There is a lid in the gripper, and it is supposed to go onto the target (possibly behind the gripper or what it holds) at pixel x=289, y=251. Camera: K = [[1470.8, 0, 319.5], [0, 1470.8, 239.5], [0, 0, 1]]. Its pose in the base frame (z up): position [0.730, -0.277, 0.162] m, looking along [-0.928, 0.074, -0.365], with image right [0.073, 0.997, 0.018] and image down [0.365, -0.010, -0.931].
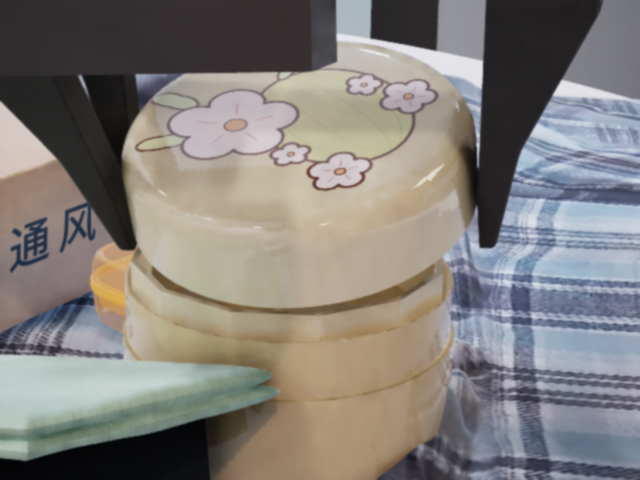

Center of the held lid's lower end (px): (304, 196)
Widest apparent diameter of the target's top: 312 px
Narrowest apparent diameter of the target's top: 117 px
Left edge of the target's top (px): (133, 249)
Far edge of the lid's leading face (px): (299, 104)
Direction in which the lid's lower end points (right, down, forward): [0.09, 0.79, 0.60]
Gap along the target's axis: 13 mm
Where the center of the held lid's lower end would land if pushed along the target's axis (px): (303, 250)
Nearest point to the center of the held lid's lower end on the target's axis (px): (290, 196)
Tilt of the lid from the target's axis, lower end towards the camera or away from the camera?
Away
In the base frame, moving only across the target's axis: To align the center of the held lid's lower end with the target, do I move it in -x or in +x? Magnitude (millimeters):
0 mm
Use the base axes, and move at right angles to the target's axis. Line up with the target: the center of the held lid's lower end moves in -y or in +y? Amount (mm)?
-y, 3 mm
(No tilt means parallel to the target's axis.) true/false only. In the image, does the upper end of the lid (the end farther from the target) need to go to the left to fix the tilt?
false
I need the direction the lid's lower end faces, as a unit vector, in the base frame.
[-0.27, 0.13, -0.96]
